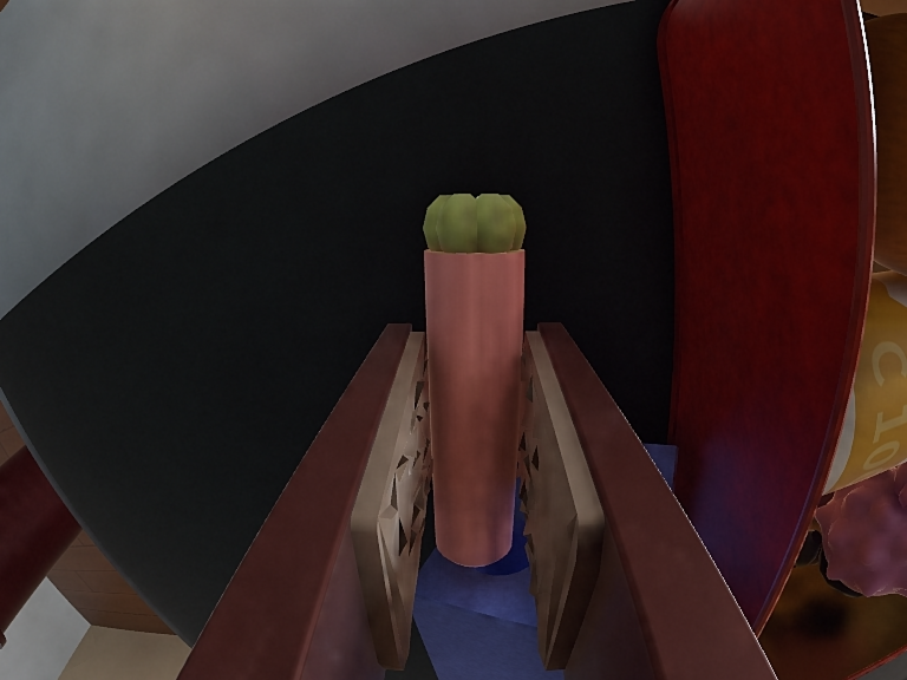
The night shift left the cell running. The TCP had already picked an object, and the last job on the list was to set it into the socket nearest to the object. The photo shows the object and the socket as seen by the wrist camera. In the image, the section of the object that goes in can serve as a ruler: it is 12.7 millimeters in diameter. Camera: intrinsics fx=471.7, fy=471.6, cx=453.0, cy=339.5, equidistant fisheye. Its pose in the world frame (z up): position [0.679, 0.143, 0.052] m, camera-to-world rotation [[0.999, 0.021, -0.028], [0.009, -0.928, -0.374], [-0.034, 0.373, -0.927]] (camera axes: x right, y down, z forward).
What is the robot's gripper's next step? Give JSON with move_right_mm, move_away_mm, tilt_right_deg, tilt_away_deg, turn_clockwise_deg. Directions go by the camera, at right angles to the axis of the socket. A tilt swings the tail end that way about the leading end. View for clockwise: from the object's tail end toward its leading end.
{"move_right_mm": 4.8, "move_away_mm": 2.0, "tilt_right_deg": -8, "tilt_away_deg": -6, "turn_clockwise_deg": 0}
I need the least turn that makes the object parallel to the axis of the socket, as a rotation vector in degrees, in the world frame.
[7, 1, 8]
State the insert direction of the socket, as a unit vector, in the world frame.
[0.16, -0.99, 0.00]
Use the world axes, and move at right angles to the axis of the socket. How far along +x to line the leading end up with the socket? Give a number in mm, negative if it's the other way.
5
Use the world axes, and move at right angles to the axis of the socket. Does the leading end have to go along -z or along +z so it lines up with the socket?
-z
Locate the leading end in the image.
x=474, y=547
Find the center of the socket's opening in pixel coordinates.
x=502, y=545
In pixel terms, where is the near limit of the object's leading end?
x=477, y=572
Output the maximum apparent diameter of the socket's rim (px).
81
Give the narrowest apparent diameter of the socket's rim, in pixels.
57
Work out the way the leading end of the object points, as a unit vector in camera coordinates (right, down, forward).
[0.01, 0.96, 0.26]
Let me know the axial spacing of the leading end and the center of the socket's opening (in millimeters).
3
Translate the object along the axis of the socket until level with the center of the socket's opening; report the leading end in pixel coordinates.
x=475, y=557
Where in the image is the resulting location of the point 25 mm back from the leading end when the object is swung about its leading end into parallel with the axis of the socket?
x=450, y=424
